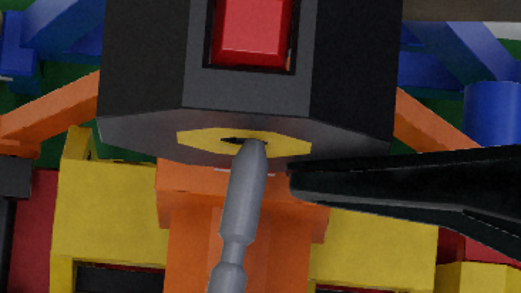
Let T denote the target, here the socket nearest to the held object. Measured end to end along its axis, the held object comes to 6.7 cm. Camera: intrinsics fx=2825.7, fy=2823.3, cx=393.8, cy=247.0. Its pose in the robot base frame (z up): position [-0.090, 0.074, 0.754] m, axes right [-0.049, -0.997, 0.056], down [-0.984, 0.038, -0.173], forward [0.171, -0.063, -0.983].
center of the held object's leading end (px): (255, 139)
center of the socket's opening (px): (244, 142)
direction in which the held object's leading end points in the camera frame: [0.18, -0.97, 0.14]
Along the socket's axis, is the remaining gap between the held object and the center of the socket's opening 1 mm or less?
yes
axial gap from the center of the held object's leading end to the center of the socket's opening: 0.8 mm
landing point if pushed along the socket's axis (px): (255, 134)
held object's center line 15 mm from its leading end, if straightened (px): (248, 230)
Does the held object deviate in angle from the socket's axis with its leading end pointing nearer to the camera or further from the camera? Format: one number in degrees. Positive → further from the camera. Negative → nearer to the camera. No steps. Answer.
-1
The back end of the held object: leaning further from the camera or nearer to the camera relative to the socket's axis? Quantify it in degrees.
1° further
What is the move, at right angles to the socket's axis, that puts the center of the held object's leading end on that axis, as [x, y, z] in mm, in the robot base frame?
[0.3, 1.8, -7.0]
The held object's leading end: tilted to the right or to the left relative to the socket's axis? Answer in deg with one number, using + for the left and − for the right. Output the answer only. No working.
-7
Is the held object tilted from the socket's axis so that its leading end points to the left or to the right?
right
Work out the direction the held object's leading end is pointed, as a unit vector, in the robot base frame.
[0.97, -0.23, 0.04]
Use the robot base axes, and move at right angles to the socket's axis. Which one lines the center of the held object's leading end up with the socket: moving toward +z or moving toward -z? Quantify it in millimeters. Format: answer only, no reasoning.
7.0 mm -z
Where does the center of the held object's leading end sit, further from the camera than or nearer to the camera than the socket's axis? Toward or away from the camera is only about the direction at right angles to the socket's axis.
nearer
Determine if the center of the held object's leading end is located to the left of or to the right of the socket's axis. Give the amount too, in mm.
1.8 mm right
